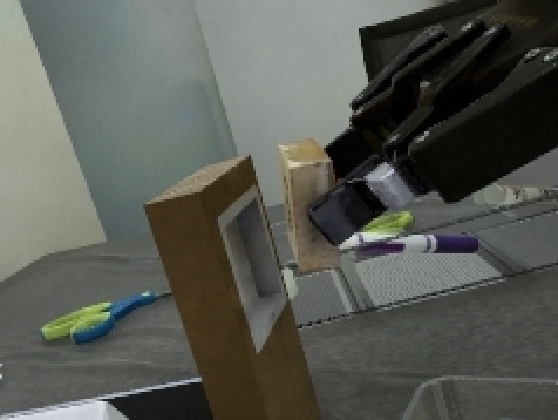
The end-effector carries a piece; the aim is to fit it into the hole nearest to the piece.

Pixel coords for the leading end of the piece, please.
(288, 206)

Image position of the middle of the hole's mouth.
(256, 264)

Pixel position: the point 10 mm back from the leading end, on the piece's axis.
(309, 203)

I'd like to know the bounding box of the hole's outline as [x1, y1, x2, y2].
[224, 196, 282, 339]

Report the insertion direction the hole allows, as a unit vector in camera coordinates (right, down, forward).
[-0.89, 0.15, 0.43]

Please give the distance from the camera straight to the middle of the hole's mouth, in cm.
29.5 cm

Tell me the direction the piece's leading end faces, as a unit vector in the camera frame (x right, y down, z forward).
[-0.98, 0.14, 0.10]

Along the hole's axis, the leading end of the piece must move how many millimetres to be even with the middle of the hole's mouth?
18.4 mm

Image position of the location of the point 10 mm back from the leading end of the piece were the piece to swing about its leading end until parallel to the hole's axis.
(308, 202)

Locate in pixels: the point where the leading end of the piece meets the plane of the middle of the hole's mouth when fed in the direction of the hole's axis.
(252, 214)

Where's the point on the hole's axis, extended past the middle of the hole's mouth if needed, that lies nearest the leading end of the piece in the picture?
(293, 257)

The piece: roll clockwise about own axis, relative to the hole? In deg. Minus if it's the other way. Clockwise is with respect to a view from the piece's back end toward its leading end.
-6

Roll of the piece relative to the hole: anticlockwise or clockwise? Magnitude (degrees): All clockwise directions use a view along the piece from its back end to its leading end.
6 deg anticlockwise

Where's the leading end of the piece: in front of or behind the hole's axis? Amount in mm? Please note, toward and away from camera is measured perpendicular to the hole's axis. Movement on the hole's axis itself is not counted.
Unclear from this view: probably between 3.0 mm behind and 17.0 mm behind. I'd look again from closer, or from another side.

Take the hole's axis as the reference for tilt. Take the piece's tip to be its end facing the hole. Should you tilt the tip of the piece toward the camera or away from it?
away

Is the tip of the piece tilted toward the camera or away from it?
toward

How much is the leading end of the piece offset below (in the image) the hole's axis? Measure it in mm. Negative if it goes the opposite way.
-24.0
